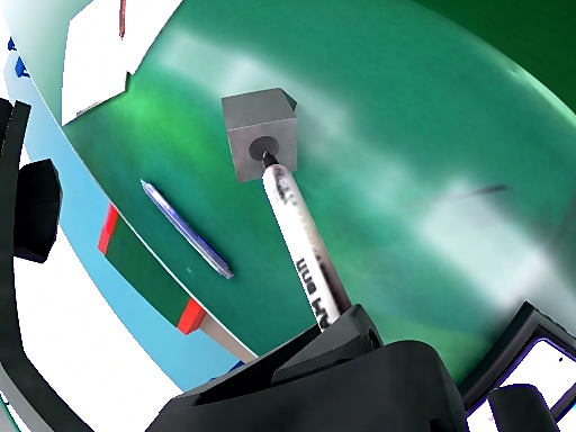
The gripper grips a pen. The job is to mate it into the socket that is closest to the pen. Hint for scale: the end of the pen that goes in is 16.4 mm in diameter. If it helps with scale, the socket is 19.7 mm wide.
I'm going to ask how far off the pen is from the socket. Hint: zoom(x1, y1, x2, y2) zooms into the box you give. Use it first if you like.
zoom(200, 80, 340, 220)
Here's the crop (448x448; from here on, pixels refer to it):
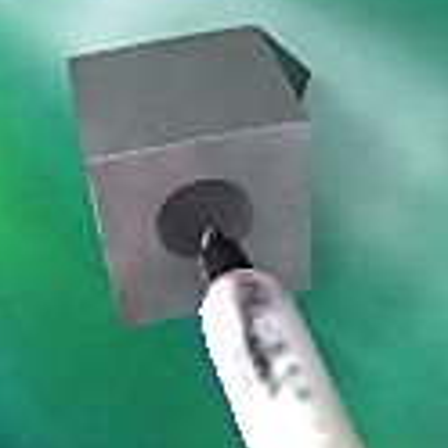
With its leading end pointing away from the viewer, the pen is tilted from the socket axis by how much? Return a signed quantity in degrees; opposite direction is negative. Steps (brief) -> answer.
If it were straight, the pen would be seen about 40° from end-on
It's seen about 46° from end-on
Its back end leans 46 - 40 = 6° away from the viewer, so its leading end points toward the viewer
=> -6
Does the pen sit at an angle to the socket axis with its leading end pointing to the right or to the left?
left
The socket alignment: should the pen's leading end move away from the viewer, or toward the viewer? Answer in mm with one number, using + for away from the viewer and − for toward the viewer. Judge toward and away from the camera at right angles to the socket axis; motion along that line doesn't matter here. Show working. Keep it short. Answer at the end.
Leading end at [211, 230], socket at [205, 220]
Gap along the axis ≈ 6.6 mm
Pushed straight in, it lands at [204, 210]
Its miss has a component of 10.2 px toward the viewer
Scale that way ≈ 3.99 px/mm
Offset = 10.2 / 3.99 = 2.6 mm
=> 2.6
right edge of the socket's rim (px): [254, 204]
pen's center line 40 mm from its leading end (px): [282, 394]
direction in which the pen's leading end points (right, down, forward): [-0.33, -0.79, 0.51]
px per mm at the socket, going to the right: 5.2
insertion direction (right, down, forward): [-0.26, -0.76, 0.60]
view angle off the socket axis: 39°
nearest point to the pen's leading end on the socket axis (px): [212, 241]
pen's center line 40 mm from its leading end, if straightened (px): [263, 385]
